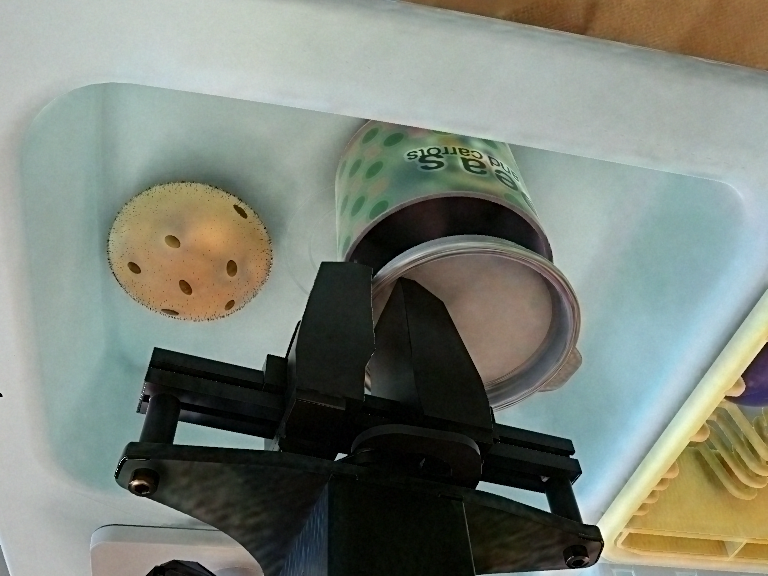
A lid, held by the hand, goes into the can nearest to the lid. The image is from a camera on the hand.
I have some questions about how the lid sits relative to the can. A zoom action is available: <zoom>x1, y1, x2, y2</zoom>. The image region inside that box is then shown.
<zoom>230, 70, 670, 510</zoom>
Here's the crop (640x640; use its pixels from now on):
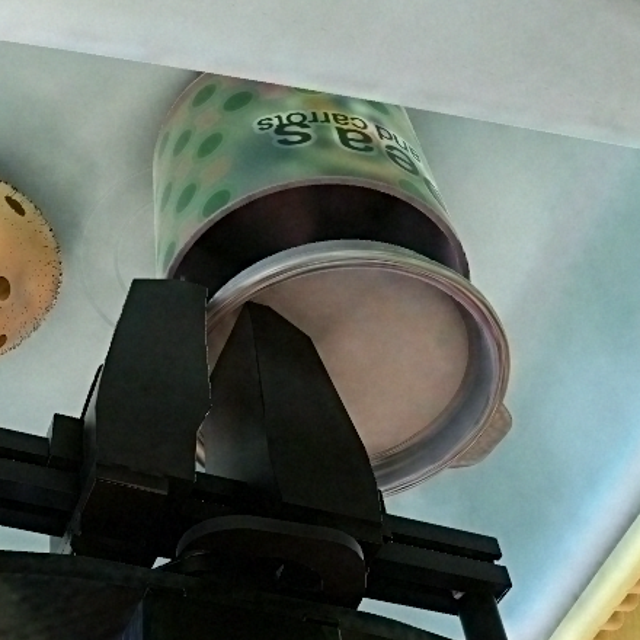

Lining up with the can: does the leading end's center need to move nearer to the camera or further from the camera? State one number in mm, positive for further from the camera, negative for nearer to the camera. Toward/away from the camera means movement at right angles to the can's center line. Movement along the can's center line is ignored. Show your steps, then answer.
Leading end at (332, 362), can at (314, 311)
Gap along the axis ≈ 9.9 mm
Pushed straight in, it lands at (325, 329)
Its miss has a component of 19.9 px further from the camera
Scale that way ≈ 3.75 px/mm
Offset = 19.9 / 3.75 = 5.3 mm
So: -5.3

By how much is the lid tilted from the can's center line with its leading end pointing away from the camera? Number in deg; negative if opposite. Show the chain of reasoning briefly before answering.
If it were straight, the lid would be seen about 43° from end-on
It's seen about 42° from end-on
Its rear end leans 43 - 42 = 1° nearer to the camera, so its leading end points further from the camera
So: 1

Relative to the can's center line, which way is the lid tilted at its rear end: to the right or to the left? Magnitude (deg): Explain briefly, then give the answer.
Leading end at (332, 362)
10 mm back along its center line: (340, 396)
If it were straight, that would be at (340, 397)
The difference has a component of 0.4 px to the left
At about 5.32 px/mm, that's 0.4 / 5.32 = 0.1 mm
Its rear end leans asin(0.1 / 10) = 1° that way, so its leading end points to the right
So: left, 1 degree

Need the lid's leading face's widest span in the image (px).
300 px

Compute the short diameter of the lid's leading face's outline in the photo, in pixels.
223 px

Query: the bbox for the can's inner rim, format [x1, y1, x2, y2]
[166, 185, 461, 417]

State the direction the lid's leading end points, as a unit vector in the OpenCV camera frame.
[-0.06, -0.62, 0.78]

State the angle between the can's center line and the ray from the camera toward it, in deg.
40 degrees

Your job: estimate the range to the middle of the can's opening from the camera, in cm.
21.0 cm
